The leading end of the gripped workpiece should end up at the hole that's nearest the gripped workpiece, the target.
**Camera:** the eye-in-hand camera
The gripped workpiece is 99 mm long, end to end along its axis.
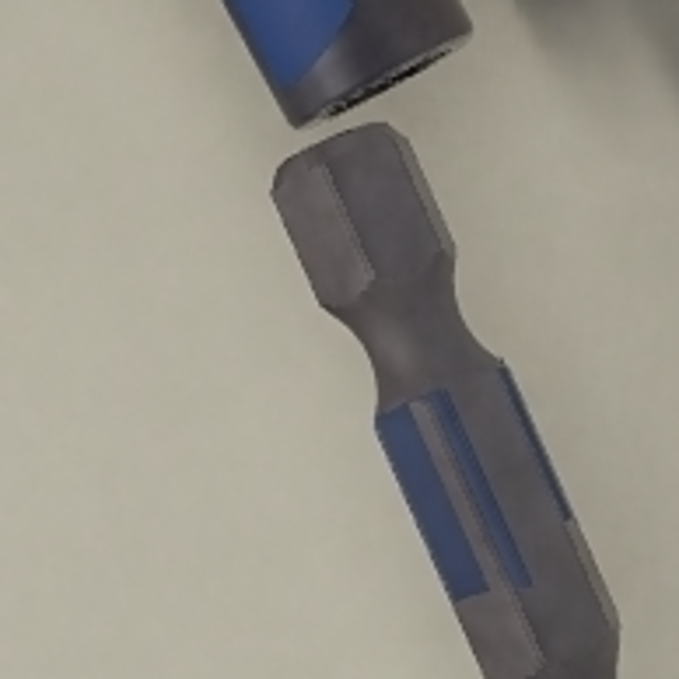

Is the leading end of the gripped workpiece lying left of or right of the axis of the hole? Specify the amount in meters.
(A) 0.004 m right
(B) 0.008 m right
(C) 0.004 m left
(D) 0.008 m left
C
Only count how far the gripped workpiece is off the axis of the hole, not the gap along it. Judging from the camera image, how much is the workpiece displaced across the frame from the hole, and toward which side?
4 mm toward the left
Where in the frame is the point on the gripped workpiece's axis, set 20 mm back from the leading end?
(506, 542)
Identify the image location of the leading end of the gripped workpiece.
(330, 143)
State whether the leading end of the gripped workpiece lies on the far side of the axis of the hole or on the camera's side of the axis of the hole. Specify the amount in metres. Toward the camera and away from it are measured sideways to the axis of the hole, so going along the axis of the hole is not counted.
Hard to tell from this view: somewhere between 0.011 m to the camera's side and 0.002 m to the far side. I'd look again from closer, or from another side.
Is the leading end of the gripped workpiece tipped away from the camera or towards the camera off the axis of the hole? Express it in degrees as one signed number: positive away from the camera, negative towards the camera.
+4
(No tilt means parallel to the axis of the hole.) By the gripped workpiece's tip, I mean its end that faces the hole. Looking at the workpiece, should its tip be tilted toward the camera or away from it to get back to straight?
toward
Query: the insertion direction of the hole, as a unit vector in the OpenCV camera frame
[-0.47, -0.88, -0.06]
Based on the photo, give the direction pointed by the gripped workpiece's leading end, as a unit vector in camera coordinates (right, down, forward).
[-0.40, -0.91, 0.01]
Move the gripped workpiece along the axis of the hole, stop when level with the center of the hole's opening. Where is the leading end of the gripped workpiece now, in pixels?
(313, 112)
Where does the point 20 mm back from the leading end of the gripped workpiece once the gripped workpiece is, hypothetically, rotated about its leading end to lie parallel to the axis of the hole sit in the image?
(537, 524)
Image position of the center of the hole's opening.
(387, 84)
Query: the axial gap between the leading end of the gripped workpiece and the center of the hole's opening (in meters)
0.002 m
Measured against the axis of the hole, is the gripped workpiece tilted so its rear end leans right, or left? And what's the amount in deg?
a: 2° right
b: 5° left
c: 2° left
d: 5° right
b
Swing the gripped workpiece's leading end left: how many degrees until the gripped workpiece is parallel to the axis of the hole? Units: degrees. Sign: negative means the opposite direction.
+5
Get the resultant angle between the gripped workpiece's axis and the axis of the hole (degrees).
6°
